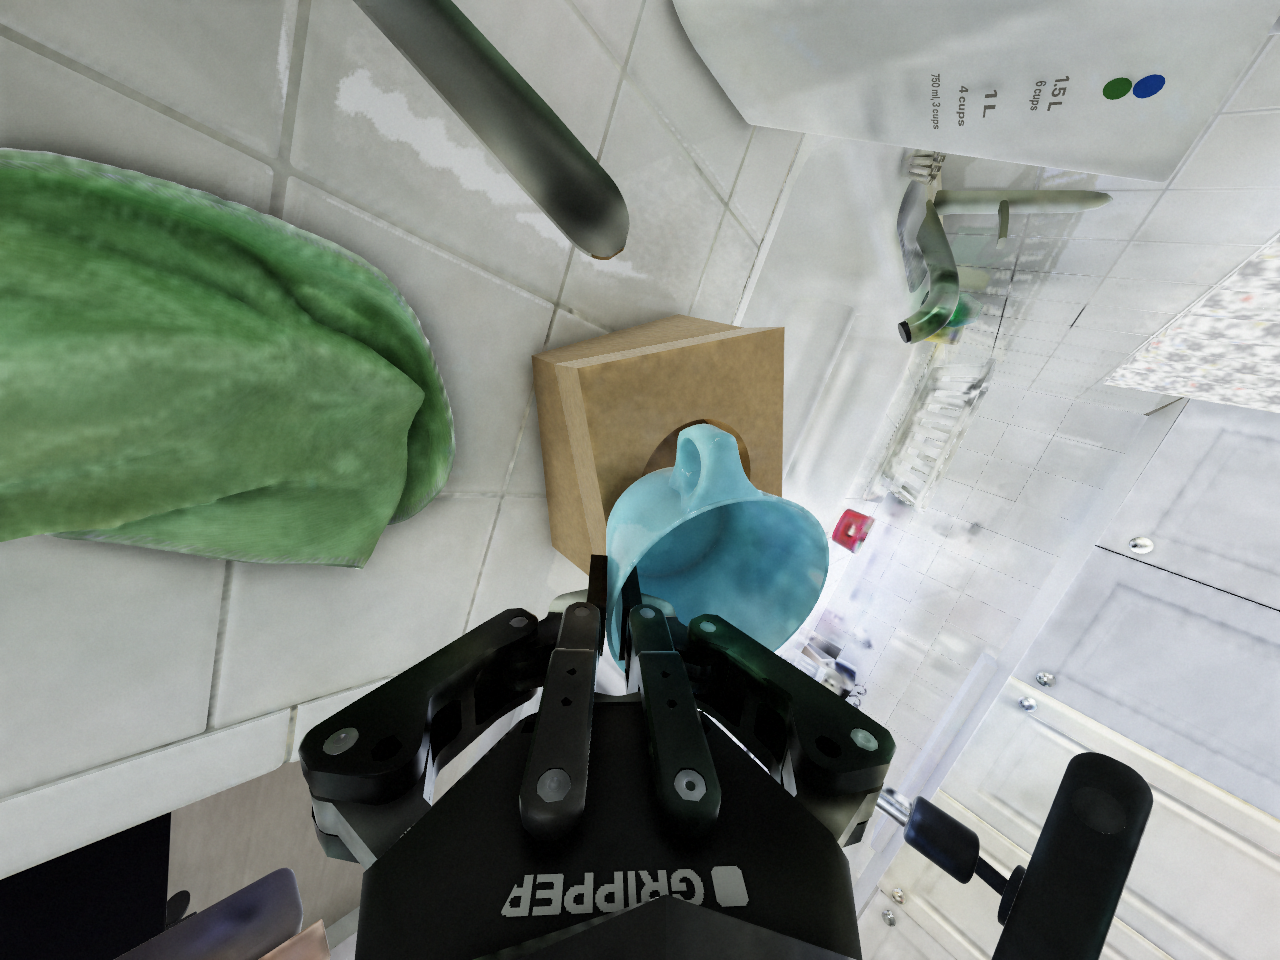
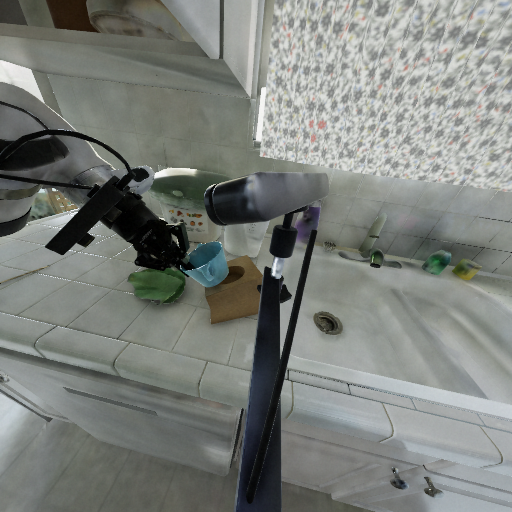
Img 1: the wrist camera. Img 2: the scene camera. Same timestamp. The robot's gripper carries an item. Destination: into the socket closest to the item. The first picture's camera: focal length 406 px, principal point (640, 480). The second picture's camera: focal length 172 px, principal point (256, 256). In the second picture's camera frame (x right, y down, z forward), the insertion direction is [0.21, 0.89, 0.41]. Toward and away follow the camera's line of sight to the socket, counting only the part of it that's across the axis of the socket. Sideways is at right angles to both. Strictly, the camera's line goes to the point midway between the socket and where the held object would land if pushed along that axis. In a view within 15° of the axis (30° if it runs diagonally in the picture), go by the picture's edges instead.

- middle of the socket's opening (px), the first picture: (698, 489)
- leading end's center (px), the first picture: (666, 522)
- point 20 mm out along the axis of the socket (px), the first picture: (720, 500)
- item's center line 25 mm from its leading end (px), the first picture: (685, 549)
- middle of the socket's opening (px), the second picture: (228, 274)
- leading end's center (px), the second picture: (215, 276)
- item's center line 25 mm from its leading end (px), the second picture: (210, 268)
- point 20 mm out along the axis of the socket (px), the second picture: (226, 267)
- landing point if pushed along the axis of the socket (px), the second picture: (217, 279)
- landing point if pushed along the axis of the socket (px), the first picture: (657, 515)
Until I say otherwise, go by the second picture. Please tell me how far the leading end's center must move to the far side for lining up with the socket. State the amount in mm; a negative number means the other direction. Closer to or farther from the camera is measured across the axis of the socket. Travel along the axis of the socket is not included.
6
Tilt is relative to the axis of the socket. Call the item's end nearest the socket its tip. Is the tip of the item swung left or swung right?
It's swung right.
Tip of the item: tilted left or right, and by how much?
Right by 12°
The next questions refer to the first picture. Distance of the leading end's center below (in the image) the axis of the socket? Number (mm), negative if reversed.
25
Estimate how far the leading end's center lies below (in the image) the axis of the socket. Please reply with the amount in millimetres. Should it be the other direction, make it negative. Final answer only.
25
